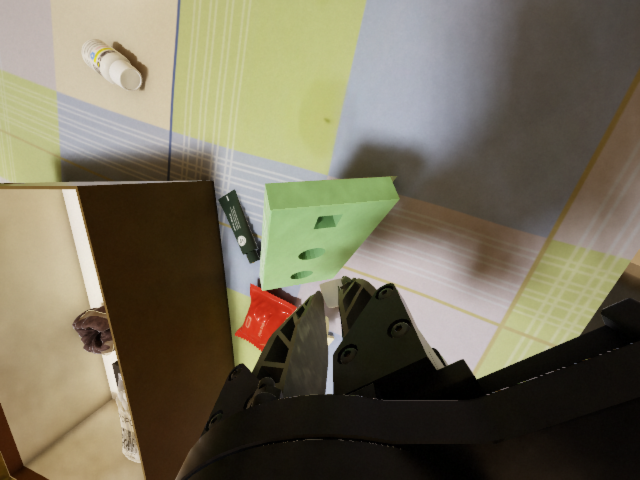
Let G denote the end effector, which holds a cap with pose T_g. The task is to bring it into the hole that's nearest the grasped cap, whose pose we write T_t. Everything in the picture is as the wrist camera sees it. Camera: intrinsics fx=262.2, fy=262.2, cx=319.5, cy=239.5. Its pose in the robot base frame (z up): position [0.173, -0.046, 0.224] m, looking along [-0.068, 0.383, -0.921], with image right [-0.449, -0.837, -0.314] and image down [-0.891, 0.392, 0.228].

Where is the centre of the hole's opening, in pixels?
(311, 254)
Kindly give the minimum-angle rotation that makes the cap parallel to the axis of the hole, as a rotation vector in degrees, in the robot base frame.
[2, 7, 3]
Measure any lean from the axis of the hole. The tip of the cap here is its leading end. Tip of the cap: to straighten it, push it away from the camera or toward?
Away
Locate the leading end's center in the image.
(332, 281)
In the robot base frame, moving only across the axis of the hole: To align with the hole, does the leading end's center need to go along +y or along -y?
+y
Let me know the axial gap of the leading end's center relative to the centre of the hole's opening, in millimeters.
21.4 mm
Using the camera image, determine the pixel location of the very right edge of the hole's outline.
(325, 250)
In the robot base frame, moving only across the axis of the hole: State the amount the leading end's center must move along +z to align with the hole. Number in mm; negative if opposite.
-1.3
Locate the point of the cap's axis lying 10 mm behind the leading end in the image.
(336, 299)
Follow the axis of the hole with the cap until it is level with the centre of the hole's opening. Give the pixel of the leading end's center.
(323, 248)
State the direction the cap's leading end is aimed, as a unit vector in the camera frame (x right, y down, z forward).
[-0.24, -0.93, 0.26]
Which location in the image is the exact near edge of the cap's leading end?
(332, 280)
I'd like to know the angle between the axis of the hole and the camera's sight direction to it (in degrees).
70°
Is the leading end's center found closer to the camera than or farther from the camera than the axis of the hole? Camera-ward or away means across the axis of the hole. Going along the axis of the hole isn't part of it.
Closer
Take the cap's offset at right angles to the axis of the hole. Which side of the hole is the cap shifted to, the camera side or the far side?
The camera side, 5.3 mm.
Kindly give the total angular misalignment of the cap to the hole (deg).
8°
